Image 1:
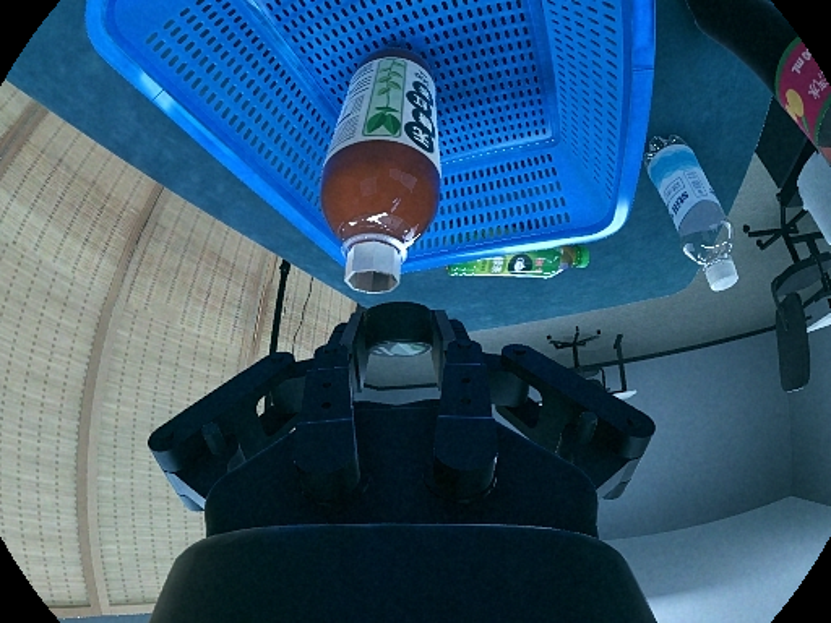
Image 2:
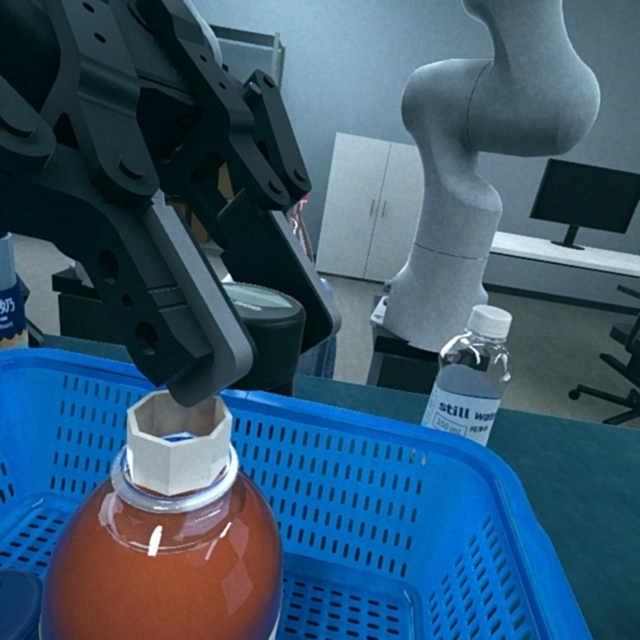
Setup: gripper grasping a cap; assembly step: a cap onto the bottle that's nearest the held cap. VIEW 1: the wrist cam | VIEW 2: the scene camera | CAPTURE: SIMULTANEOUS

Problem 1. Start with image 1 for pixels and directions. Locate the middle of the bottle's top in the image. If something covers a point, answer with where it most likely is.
(372, 282)
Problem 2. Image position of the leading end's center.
(397, 314)
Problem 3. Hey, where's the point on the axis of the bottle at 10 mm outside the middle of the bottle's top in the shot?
(370, 302)
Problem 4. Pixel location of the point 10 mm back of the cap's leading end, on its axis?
(398, 335)
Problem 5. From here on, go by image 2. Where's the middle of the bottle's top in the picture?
(181, 413)
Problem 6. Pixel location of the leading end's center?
(237, 361)
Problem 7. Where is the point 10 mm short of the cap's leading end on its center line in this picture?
(242, 325)
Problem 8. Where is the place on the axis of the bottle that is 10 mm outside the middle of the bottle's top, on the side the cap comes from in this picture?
(183, 379)
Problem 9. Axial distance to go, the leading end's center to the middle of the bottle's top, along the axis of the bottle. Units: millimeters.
12.9 mm
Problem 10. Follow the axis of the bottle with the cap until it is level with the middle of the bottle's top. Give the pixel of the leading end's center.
(232, 404)
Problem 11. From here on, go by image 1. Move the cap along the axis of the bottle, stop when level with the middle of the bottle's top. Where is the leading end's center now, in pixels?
(398, 288)
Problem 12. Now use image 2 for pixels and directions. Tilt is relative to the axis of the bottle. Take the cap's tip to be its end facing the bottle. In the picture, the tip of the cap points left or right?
left
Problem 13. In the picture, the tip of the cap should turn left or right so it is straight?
right
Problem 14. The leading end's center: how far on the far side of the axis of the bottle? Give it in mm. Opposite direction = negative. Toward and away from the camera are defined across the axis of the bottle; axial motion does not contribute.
4.7
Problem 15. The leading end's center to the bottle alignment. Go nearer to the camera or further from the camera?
nearer
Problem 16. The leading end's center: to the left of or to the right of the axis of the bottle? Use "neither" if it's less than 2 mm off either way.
right
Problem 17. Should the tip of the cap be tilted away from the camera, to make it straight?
Yes
